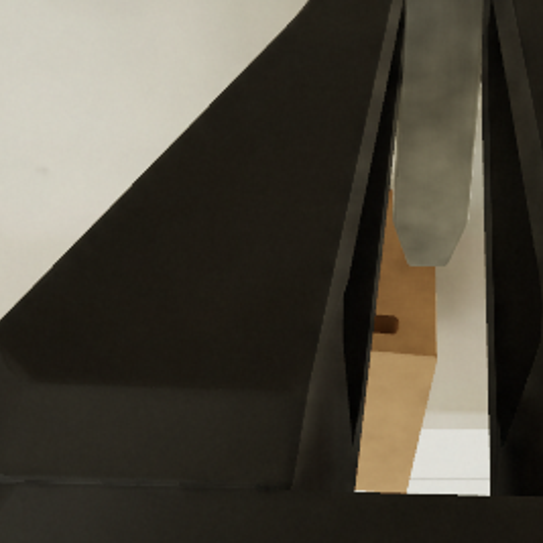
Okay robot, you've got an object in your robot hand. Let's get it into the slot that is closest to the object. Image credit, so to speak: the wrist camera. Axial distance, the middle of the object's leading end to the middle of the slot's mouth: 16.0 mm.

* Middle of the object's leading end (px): (427, 260)
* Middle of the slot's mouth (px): (361, 322)
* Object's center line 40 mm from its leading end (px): (439, 78)
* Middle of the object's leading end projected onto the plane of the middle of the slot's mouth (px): (412, 330)
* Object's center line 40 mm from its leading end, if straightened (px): (470, 55)
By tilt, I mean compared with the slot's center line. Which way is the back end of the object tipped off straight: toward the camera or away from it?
The back end is tipped toward the camera.
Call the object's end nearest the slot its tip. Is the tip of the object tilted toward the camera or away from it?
away
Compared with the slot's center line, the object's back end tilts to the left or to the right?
Left
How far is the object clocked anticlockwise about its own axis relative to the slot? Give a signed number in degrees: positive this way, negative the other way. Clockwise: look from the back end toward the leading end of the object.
1
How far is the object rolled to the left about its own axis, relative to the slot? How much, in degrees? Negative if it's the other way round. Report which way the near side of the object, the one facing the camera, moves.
-1
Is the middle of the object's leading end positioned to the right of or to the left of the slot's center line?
Right
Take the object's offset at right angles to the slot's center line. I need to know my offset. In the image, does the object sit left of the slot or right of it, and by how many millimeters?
Right of it, 9 mm
